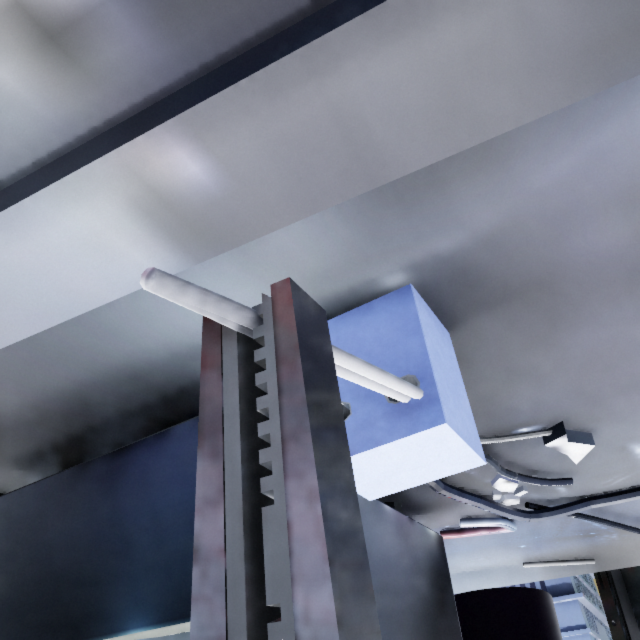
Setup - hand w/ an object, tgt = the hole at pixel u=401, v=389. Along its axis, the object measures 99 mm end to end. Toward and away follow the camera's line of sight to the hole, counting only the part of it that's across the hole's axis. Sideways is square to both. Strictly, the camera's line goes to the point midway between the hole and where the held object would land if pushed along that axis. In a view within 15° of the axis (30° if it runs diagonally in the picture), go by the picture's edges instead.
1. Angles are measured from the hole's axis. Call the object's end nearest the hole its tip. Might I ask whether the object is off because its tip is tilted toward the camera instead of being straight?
No

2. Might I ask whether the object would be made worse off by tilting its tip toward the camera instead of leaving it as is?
No

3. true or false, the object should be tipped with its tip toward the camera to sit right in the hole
true

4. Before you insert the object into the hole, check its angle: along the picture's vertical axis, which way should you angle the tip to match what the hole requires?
Down

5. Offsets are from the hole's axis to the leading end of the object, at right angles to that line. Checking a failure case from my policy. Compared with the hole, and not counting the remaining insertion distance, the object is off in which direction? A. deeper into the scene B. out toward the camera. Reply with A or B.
B

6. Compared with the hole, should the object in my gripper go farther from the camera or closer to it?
It should go farther from the camera.
